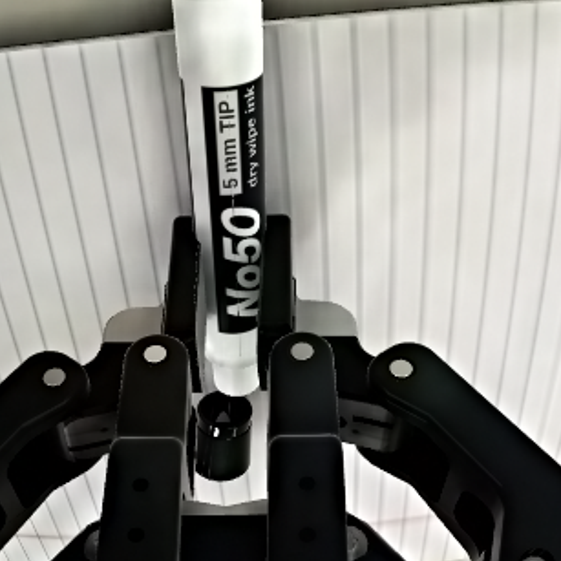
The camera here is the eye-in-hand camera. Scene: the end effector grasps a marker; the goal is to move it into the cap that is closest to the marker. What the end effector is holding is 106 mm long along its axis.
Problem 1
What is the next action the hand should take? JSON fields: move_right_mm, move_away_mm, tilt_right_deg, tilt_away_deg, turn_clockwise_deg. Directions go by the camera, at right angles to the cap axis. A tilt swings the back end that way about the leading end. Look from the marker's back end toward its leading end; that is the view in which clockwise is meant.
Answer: {"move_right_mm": -2.6, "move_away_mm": 1.4, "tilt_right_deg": 6, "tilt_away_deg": 2, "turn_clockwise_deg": 0}
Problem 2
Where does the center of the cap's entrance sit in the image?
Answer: [224, 408]
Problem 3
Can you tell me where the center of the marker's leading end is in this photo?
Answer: [237, 380]
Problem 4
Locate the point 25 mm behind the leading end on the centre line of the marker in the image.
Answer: [233, 309]
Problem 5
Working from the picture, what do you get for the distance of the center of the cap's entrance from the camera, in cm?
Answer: 21.2 cm
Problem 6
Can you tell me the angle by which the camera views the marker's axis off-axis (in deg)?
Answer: 44°
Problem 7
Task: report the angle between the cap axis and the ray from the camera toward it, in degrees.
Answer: 44°
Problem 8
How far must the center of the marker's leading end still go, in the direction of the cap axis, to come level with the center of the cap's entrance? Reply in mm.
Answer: 12.9 mm
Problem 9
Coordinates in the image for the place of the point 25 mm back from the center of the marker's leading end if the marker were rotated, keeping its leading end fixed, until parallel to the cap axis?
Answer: [244, 307]
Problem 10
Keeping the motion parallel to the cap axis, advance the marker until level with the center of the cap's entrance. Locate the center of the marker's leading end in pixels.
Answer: [233, 413]
